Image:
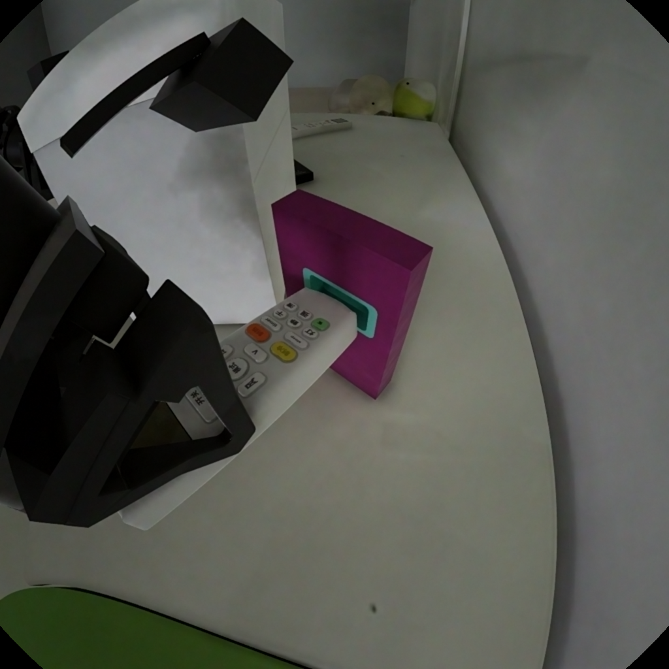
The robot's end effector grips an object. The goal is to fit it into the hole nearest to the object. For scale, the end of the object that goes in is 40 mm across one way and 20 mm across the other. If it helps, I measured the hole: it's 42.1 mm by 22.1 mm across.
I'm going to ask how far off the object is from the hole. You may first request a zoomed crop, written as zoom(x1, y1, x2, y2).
zoom(110, 150, 480, 520)
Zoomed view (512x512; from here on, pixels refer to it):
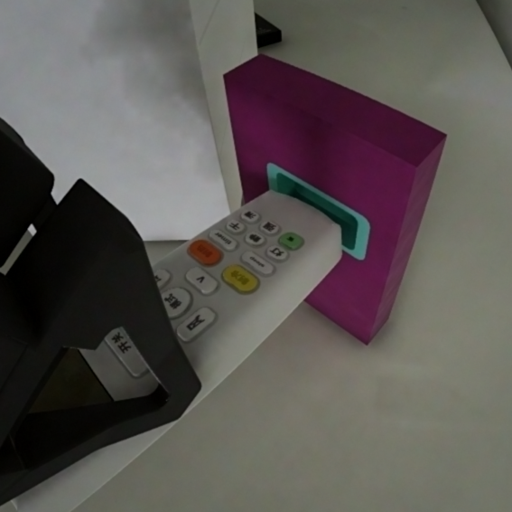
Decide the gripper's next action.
Tilt the object's rear end 5° down in the image and 2° away from the camera, pivoting on its leading end. Turn it 9° clockwise, as seen from its rear end. Move the object 1.0 mm up in the image. Then slide it straight in.
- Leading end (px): (309, 219)
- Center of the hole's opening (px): (315, 211)
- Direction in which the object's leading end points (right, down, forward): [0.67, -0.57, 0.48]
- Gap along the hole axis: 5.0 mm
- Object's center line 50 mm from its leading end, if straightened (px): (222, 303)
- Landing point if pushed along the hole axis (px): (317, 212)
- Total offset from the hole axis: 1.1 mm
